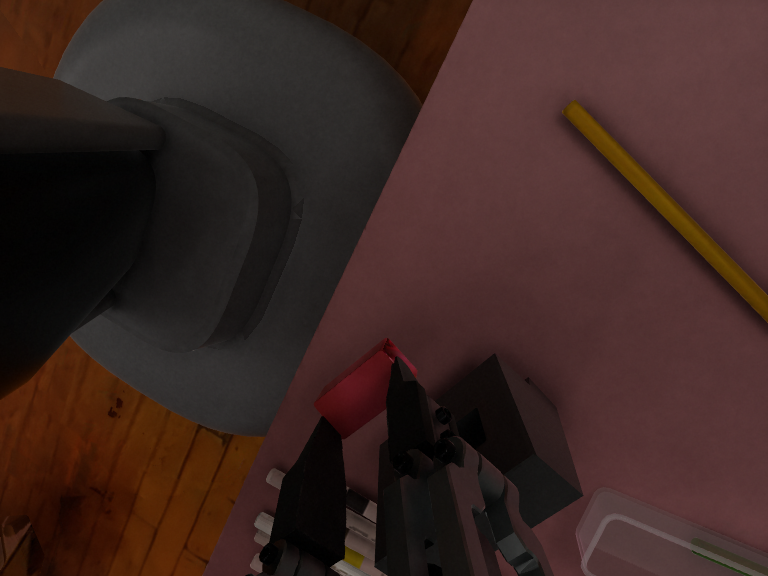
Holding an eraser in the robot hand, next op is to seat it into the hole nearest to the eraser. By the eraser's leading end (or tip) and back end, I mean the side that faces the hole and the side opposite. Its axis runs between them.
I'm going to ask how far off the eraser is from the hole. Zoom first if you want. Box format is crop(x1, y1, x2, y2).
crop(320, 340, 530, 550)
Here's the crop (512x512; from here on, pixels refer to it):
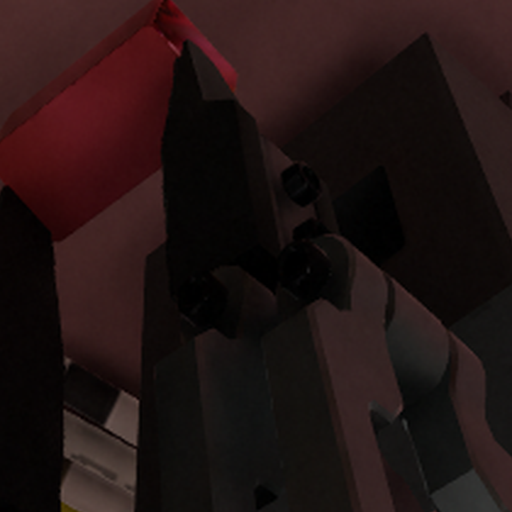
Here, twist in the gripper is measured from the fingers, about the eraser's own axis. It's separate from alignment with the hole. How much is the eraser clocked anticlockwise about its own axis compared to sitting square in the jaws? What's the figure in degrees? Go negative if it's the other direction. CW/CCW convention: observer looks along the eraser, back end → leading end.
-1
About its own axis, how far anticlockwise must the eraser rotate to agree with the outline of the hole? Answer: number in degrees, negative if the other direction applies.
0
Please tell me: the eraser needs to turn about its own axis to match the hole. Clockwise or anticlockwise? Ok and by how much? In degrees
0°
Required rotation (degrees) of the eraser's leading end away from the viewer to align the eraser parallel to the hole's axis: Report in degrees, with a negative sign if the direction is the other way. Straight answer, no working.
9
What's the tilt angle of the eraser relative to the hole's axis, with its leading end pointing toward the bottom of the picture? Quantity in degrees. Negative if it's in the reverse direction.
9
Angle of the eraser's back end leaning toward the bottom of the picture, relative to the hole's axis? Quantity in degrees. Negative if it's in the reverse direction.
-9
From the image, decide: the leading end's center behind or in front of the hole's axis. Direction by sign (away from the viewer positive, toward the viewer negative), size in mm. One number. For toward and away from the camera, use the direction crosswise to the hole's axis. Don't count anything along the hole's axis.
3
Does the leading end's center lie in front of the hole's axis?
No
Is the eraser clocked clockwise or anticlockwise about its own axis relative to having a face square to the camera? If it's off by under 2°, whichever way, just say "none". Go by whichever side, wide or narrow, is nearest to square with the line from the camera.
Clockwise
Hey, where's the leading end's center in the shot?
(150, 161)
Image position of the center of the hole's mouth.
(297, 274)
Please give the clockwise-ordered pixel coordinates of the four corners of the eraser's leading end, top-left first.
(77, 199), (242, 75), (233, 116), (55, 248)
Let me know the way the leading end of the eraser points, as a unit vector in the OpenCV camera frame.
[0.66, 0.75, 0.07]
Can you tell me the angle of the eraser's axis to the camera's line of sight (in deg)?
75
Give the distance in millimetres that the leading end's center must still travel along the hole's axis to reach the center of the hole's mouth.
34 mm
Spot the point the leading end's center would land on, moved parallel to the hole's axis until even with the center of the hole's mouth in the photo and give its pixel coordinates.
(288, 270)
